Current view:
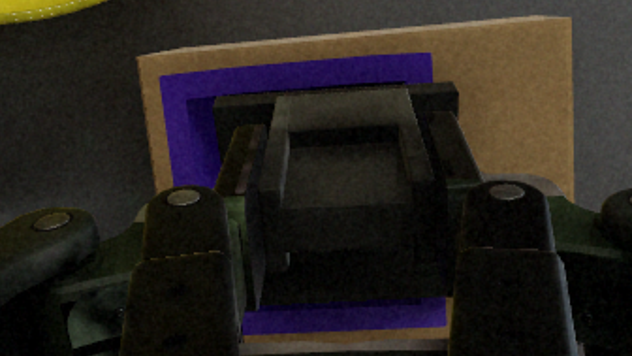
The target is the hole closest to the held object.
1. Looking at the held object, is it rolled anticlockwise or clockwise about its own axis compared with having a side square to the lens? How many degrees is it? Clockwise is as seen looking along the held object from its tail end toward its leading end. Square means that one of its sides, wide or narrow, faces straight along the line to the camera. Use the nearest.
2 degrees anticlockwise
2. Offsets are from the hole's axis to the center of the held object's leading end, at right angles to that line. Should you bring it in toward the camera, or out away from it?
Out away from it
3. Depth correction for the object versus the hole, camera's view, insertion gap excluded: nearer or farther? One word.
farther
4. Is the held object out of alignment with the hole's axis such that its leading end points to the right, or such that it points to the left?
left
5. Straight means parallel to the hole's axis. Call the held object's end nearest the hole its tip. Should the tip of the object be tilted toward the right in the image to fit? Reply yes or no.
yes
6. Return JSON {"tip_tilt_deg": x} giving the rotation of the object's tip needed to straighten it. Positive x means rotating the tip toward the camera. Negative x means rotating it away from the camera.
{"tip_tilt_deg": -10}
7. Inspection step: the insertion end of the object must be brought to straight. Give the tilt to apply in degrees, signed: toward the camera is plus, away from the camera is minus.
-10°
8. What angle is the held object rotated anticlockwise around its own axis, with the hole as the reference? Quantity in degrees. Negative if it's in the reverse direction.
-2
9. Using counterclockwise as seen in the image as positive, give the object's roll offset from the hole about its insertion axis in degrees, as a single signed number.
-2
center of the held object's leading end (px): [341, 199]
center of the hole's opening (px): [305, 202]
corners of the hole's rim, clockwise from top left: [185, 97], [407, 79], [421, 304], [213, 314]
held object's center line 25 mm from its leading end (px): [342, 248]
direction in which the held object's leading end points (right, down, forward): [0.02, -0.42, 0.91]
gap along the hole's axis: 10.8 mm
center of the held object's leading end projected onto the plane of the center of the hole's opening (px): [343, 189]
